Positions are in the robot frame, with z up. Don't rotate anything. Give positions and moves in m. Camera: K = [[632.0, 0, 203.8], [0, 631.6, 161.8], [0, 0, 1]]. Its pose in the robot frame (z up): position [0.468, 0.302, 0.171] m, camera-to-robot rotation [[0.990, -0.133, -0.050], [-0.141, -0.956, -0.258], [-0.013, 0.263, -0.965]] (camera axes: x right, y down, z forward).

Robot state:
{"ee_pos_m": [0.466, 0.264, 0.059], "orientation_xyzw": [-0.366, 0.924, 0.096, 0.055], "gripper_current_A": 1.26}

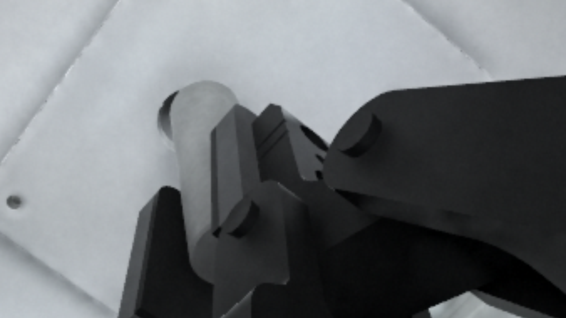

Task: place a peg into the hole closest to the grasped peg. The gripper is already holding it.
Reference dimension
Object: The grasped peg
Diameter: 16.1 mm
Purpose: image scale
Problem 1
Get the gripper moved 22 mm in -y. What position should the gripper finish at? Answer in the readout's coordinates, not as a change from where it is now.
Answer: [0.466, 0.242, 0.059]
